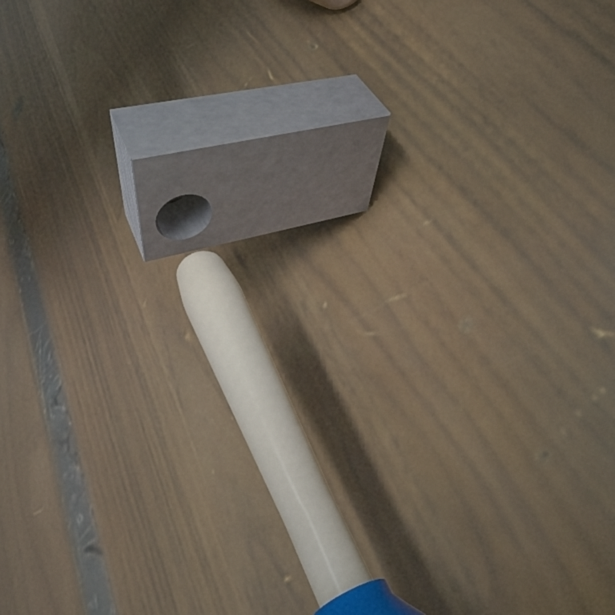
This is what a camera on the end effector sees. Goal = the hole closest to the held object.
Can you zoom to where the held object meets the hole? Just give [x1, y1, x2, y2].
[40, 120, 380, 460]
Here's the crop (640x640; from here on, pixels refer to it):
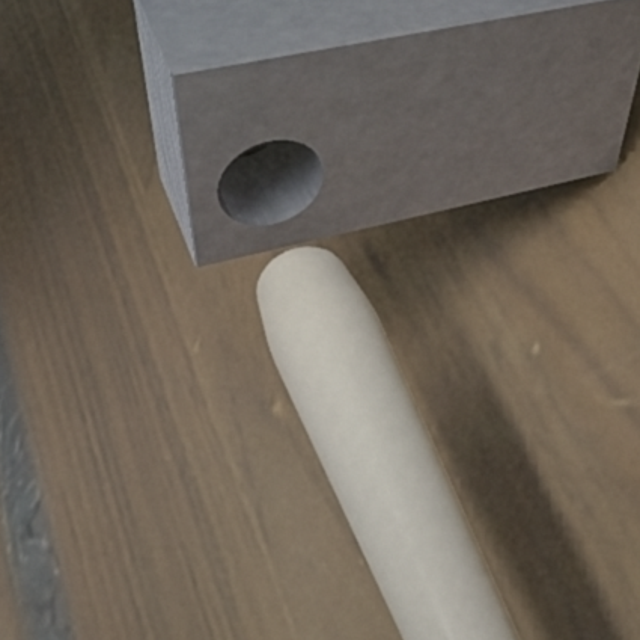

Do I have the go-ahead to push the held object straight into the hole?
No. Shift the held object 2 mm to the right and 3 mm nearer to the camera. Then guide it straight in.

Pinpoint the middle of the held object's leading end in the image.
(296,271)

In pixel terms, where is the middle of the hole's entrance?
(271,184)

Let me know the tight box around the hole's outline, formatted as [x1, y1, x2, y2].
[217, 140, 323, 225]

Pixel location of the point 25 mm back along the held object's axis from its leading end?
(347,386)

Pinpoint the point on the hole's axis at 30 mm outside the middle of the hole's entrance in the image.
(331,310)

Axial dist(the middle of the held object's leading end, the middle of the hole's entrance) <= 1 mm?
no

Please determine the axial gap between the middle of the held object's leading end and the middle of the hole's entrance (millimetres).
18

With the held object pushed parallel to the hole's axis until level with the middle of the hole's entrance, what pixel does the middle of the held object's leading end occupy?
(262,200)

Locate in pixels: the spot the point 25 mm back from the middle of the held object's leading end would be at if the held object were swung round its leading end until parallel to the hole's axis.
(350,387)

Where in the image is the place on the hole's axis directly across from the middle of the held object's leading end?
(305,255)
